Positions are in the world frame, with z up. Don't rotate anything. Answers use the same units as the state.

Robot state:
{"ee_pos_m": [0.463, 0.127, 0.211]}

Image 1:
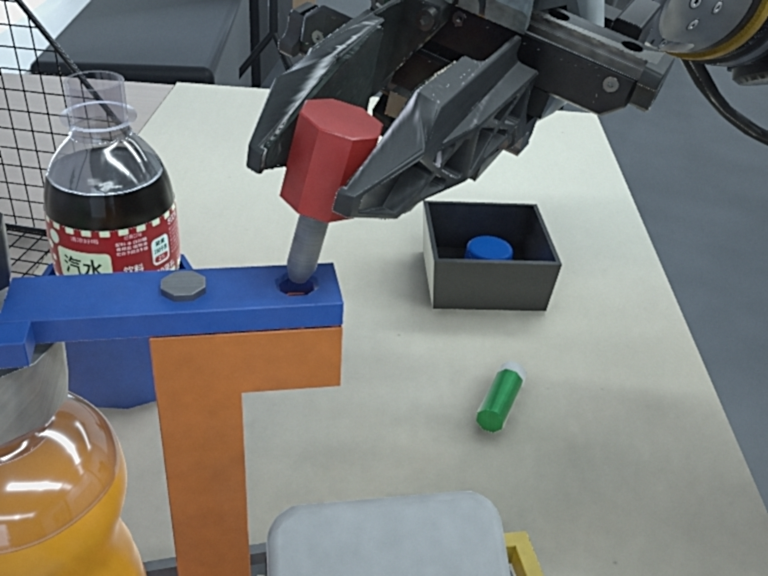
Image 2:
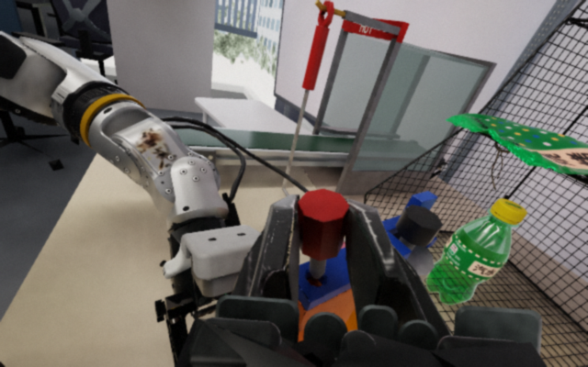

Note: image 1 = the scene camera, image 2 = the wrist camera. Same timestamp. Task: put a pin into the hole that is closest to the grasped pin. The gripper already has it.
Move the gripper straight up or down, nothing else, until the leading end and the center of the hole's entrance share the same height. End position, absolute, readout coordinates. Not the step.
[0.463, 0.127, 0.210]
